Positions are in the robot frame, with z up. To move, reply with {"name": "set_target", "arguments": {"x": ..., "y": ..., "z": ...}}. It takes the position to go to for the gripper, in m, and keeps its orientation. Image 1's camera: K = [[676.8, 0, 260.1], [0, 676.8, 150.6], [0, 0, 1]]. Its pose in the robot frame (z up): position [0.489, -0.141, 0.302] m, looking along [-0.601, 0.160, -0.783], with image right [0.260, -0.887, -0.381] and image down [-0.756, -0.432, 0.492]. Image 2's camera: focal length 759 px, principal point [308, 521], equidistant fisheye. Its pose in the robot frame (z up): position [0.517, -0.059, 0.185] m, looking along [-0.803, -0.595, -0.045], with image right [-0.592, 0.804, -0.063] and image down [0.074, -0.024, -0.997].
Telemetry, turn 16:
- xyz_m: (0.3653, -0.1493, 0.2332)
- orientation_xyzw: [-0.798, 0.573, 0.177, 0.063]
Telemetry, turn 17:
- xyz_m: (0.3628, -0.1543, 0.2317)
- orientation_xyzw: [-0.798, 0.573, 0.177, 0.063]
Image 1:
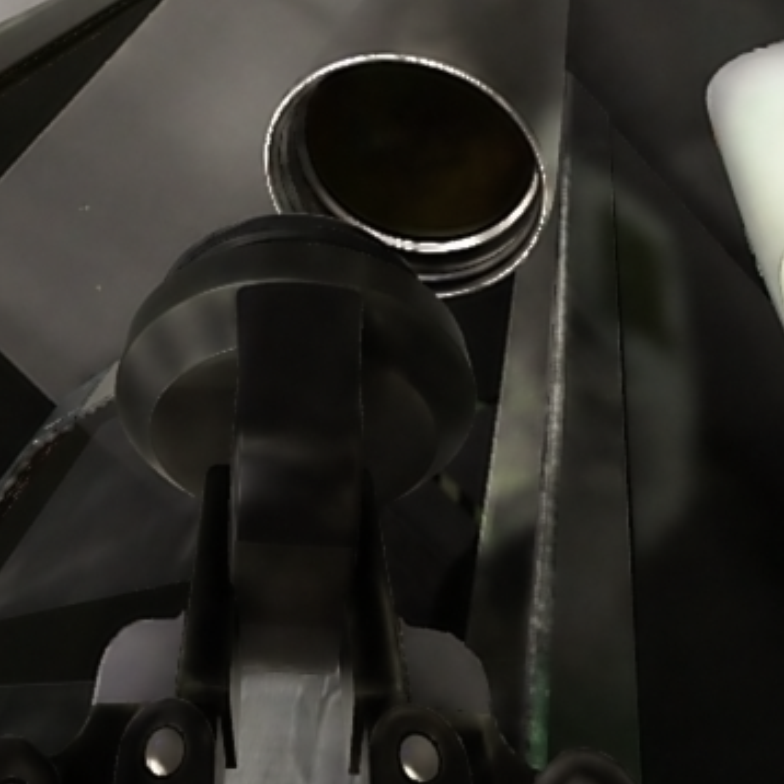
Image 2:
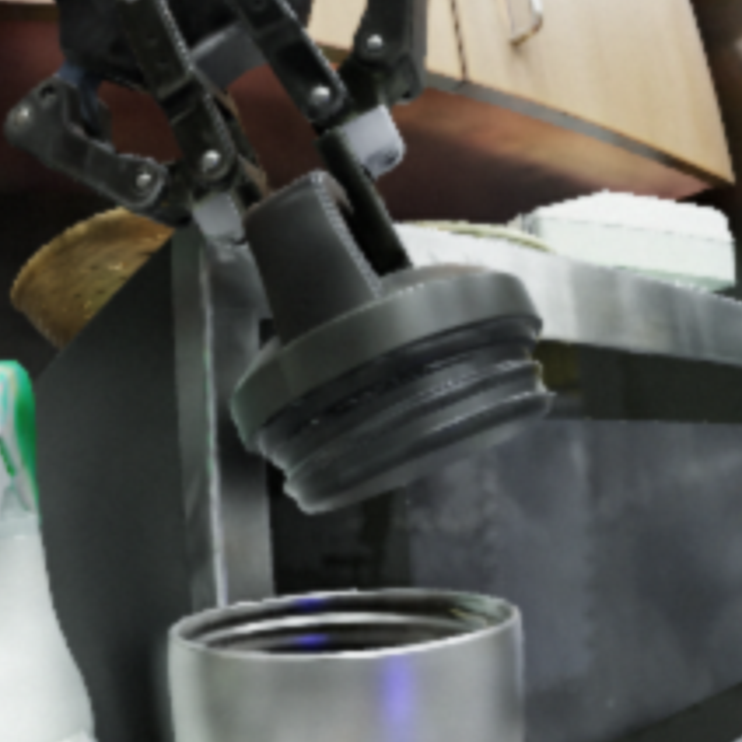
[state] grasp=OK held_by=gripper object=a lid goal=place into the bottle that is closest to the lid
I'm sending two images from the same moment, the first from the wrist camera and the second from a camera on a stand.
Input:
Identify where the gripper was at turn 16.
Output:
(0.3653, -0.1493, 0.2332)

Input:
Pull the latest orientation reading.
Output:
[-0.798, 0.573, 0.177, 0.063]

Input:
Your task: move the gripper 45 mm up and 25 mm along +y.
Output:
{"name": "set_target", "arguments": {"x": 0.3628, "y": -0.1293, "z": 0.2767}}
